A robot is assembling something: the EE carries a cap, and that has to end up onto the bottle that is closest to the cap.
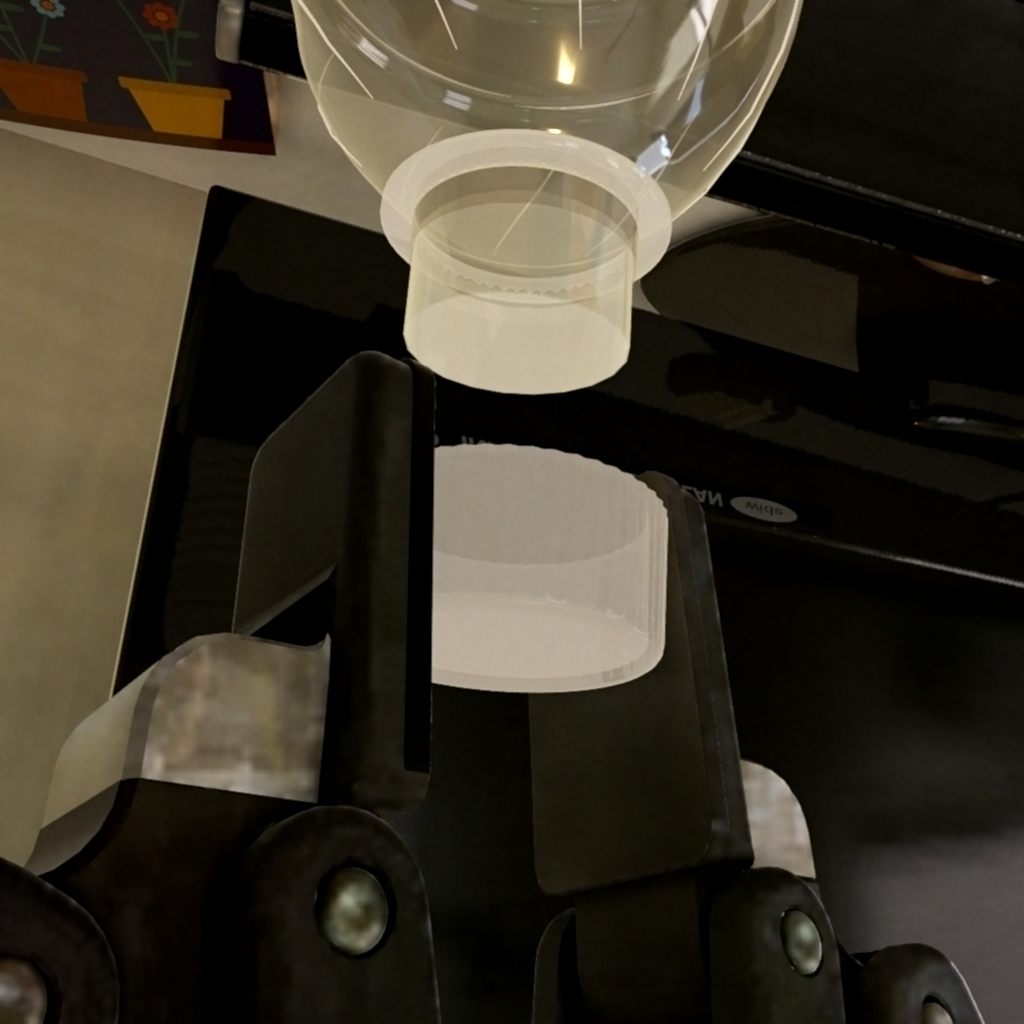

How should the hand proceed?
Tilt the cap's tail end 7 degrees away from the camera, pivoting on its leading end. Move the cap 0.6 mm left and 7.5 mm away from the camera. Then guide it straight on.
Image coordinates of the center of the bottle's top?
(516, 348)
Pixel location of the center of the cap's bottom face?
(509, 515)
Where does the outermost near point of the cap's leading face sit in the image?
(515, 443)
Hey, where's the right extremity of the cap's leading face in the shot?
(665, 527)
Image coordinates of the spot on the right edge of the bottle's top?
(629, 357)
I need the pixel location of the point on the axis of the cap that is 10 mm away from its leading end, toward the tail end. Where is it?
(502, 617)
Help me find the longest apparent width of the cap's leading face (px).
315 px
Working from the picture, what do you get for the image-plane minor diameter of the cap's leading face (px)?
127 px
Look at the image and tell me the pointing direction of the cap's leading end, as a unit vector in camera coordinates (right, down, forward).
[0.07, -0.91, 0.40]
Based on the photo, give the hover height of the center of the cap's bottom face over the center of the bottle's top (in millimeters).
20.8 mm
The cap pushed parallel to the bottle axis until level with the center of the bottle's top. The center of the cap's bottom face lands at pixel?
(524, 315)
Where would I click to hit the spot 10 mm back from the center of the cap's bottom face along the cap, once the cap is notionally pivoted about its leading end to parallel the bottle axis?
(502, 621)
